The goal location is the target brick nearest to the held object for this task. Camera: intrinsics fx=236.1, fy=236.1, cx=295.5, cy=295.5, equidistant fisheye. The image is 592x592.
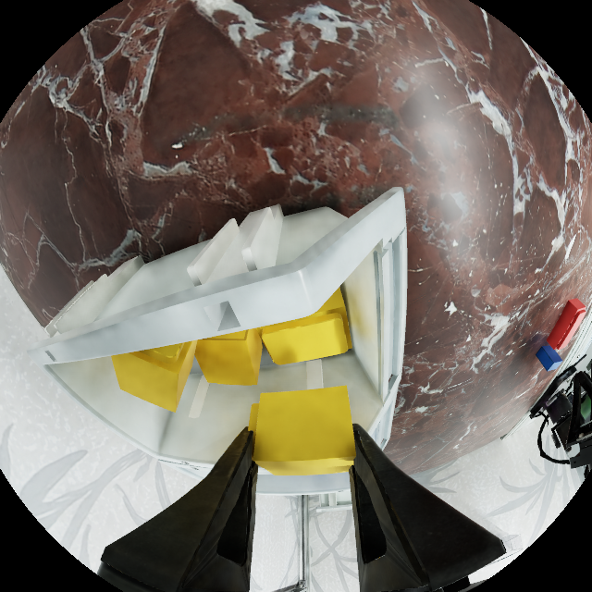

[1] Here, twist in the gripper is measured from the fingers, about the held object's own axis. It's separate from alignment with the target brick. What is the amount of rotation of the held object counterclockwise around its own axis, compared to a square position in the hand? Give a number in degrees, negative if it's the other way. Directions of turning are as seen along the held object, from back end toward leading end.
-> +8
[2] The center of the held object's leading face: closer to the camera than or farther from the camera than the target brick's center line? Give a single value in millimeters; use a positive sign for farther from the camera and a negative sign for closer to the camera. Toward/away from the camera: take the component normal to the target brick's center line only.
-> +13.0
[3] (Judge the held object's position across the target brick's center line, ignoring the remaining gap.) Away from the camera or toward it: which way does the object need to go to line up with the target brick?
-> toward
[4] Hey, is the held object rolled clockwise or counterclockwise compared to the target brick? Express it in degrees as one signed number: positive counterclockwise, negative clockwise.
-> -5
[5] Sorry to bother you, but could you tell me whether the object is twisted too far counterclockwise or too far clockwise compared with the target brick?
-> Clockwise
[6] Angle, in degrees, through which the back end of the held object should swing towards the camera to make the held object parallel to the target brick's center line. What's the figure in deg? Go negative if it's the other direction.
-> +1
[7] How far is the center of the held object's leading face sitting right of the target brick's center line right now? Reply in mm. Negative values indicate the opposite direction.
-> -0.5
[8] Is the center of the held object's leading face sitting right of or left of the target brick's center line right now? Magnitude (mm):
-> Left, 0.5 mm
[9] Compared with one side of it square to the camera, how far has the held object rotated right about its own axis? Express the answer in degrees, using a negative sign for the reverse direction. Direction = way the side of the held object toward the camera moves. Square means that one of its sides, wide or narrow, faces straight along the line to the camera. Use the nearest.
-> -7
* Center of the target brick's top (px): (306, 344)
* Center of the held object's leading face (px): (307, 405)
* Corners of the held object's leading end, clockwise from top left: (260, 392), (346, 384), (347, 414), (277, 420)
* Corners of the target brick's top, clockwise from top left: (259, 334), (342, 317), (349, 352), (276, 366)
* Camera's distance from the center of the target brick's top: 12.5 cm
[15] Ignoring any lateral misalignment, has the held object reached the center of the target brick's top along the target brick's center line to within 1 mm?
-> No
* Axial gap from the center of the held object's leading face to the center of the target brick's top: 29.6 mm
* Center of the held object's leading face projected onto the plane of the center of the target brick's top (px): (306, 360)
